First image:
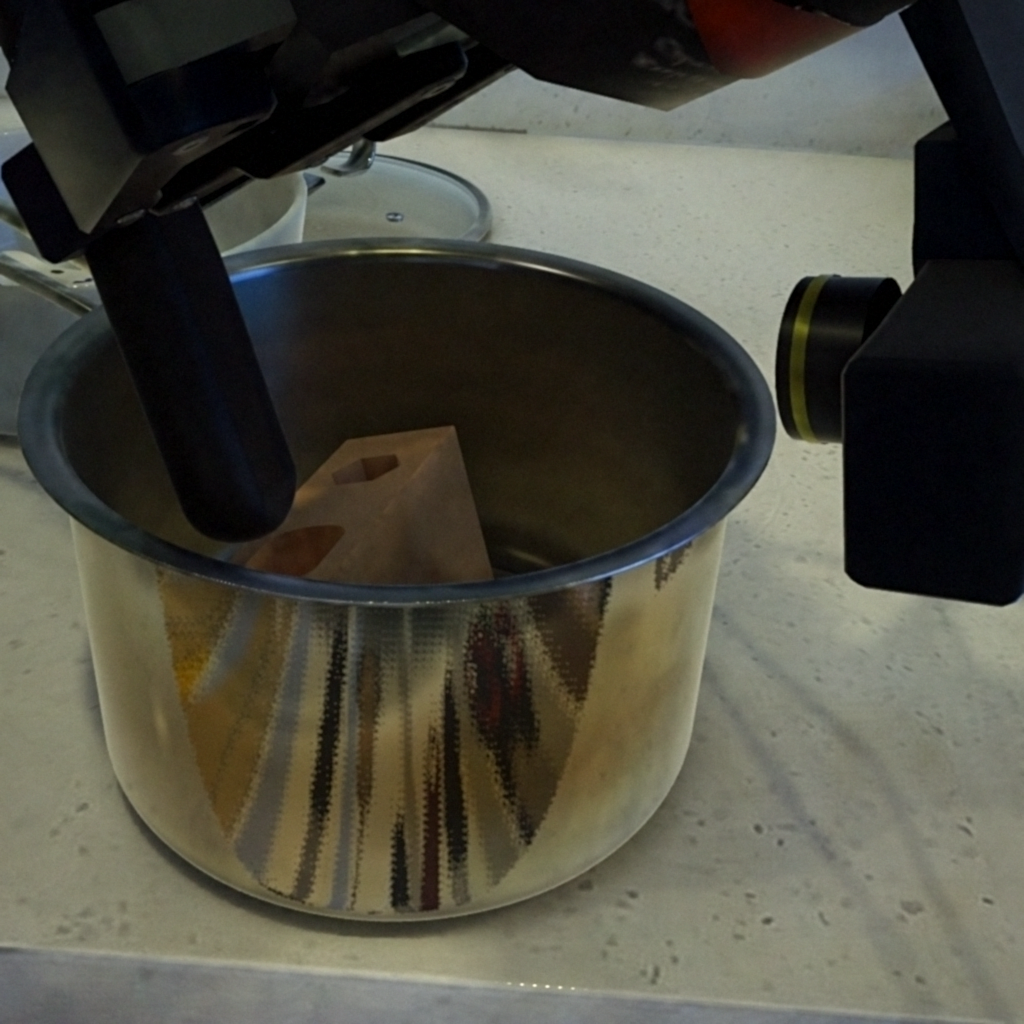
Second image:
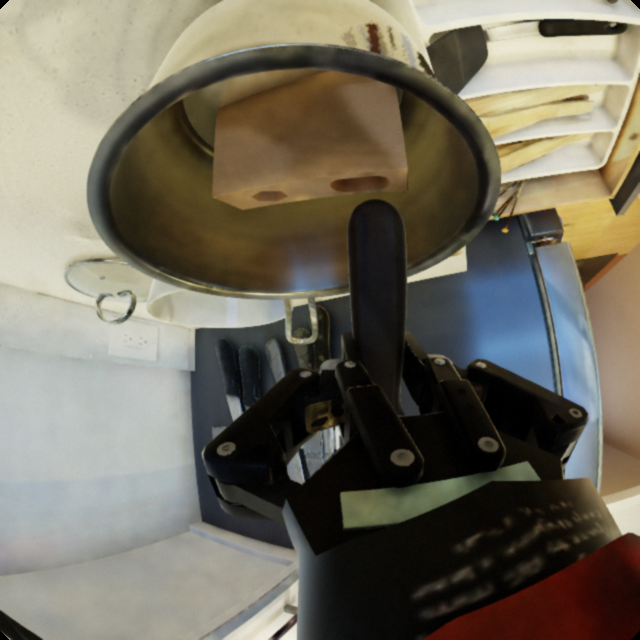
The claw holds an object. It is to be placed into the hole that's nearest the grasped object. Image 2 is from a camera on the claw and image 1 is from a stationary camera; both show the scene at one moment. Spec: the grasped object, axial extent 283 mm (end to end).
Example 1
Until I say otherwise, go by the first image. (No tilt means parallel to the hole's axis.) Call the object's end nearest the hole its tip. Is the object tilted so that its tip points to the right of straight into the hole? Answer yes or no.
yes
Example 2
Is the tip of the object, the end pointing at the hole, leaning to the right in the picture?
Yes
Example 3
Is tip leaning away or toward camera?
toward
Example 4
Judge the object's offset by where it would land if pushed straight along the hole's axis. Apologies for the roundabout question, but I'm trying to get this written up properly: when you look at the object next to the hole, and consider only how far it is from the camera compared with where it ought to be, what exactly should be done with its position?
Move it farther from the camera
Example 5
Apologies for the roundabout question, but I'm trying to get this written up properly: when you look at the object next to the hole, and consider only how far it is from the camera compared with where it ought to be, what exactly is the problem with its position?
It's too close to the camera
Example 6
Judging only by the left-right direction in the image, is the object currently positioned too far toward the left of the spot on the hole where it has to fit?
Yes
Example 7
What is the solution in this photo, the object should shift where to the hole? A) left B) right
B
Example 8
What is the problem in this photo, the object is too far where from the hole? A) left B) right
A
